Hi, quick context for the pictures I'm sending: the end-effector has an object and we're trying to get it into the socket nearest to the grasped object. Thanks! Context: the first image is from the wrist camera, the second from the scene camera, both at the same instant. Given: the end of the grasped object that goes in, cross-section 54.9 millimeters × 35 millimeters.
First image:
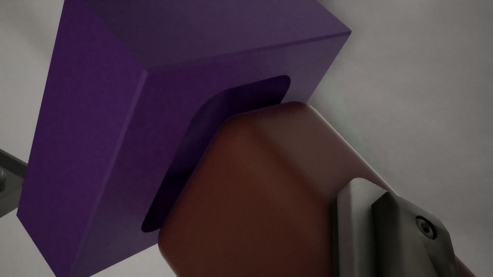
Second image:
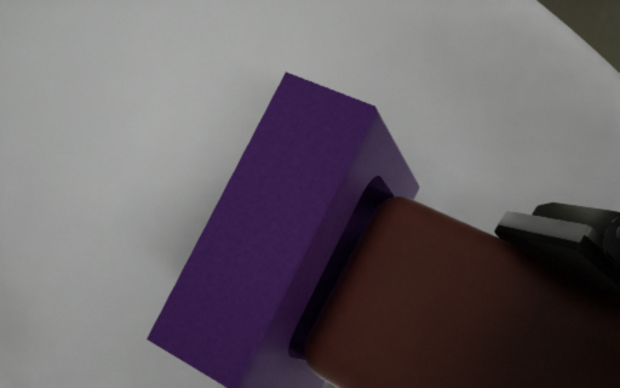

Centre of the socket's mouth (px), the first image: (214, 157)
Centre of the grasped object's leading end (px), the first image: (221, 166)
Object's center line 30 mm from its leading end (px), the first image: (290, 249)
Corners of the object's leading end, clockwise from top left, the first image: (221, 112), (293, 96), (220, 204), (152, 232)
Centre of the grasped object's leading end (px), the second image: (350, 281)
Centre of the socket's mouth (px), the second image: (345, 271)
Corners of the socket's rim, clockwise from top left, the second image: (374, 168), (398, 201), (319, 362), (281, 355)
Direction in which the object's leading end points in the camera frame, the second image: [-0.83, -0.39, 0.40]
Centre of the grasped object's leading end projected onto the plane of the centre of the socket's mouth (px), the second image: (344, 277)
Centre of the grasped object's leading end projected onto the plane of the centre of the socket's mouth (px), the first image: (216, 160)
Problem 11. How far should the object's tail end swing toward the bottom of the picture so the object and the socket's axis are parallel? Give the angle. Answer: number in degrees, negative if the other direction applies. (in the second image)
-0.9
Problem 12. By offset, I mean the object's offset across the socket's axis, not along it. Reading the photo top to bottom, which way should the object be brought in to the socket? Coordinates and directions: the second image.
Toward the top
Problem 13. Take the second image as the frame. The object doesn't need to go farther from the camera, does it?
No, it doesn't.
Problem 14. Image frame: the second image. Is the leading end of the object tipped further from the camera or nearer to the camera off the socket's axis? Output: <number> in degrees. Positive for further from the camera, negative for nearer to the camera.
1.3
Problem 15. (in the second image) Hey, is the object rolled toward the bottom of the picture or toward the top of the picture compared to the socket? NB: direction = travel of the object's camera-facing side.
Up
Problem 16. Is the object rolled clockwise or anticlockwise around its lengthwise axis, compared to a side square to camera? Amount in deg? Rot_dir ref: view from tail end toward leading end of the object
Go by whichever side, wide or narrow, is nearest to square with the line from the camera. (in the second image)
Clockwise, 3.9°
